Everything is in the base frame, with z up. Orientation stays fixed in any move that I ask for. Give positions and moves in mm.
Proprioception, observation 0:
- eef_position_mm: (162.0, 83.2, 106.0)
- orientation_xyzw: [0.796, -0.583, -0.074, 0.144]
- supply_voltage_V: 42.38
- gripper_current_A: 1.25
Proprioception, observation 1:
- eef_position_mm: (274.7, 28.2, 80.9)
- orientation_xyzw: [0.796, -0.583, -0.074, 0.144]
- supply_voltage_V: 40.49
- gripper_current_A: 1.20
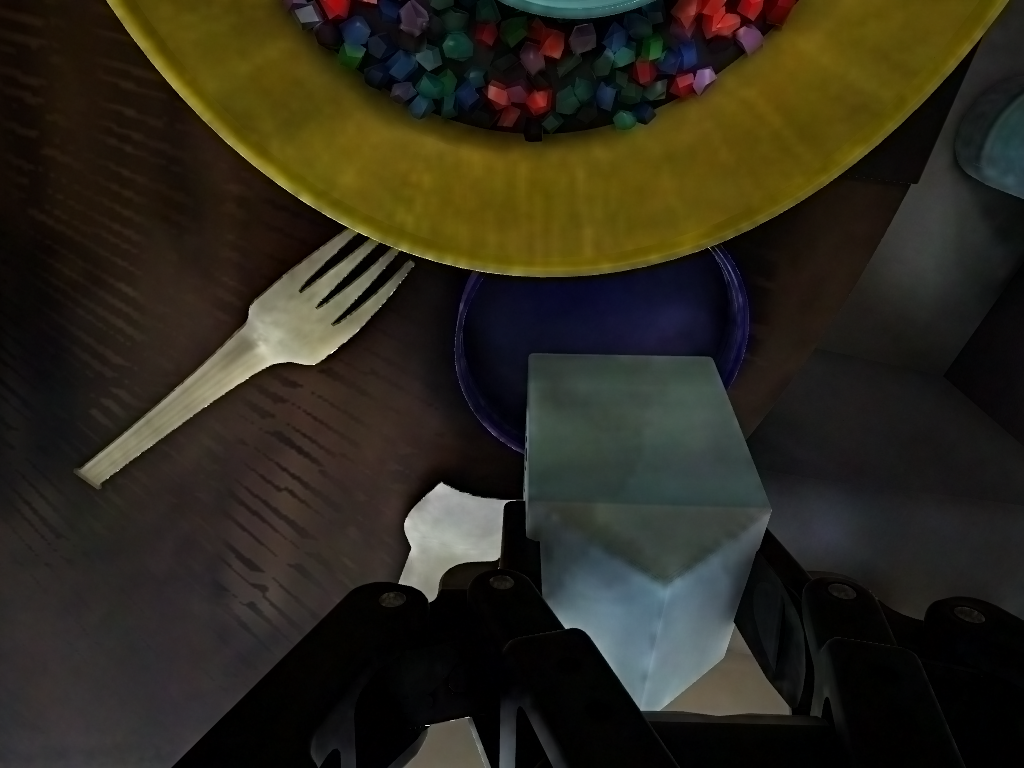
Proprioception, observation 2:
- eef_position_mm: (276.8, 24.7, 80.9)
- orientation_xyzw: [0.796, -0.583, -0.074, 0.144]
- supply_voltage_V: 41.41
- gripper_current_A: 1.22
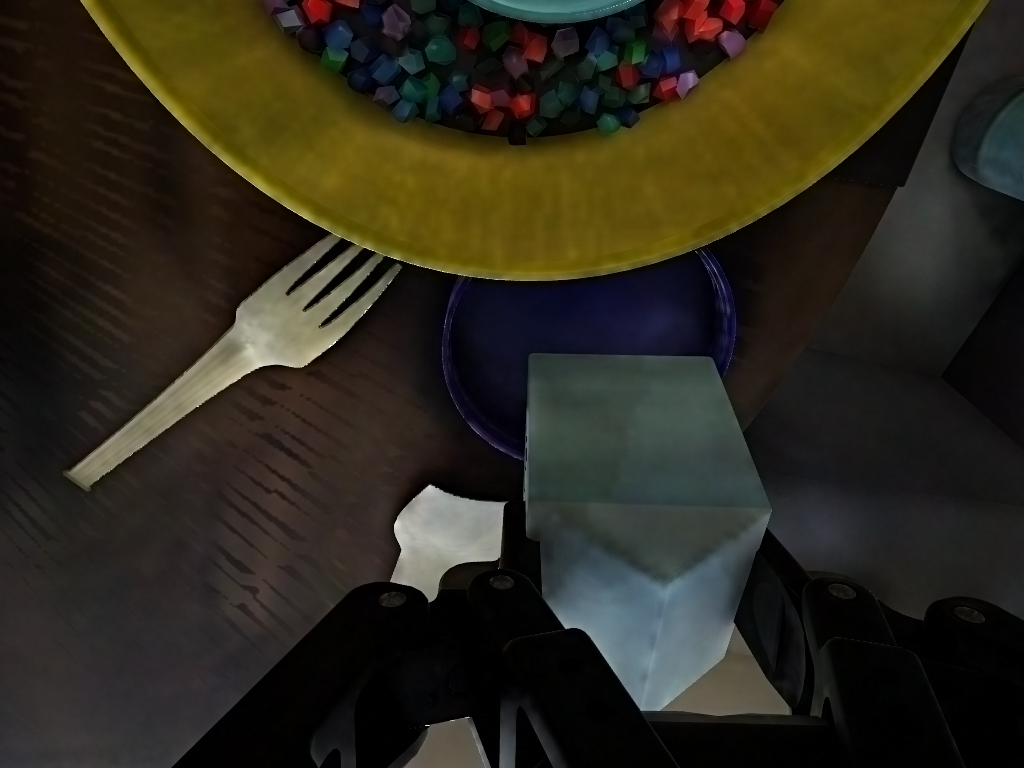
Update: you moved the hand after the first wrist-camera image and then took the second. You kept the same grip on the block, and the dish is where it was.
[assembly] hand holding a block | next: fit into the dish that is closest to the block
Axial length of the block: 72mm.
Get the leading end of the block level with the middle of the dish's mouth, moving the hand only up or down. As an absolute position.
(276.8, 24.7, 51.9)
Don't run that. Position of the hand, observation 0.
(162.0, 83.2, 106.0)
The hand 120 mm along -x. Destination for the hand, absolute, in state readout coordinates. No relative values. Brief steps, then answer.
Now at (276.8, 24.7, 80.9)
Move by (-120.0, 0.0, 0.0)
x: 276.8 - 120.0 = 156.8
y: 24.7 + 0.0 = 24.7
z: 80.9 + 0.0 = 80.9
So: (156.8, 24.7, 80.9)
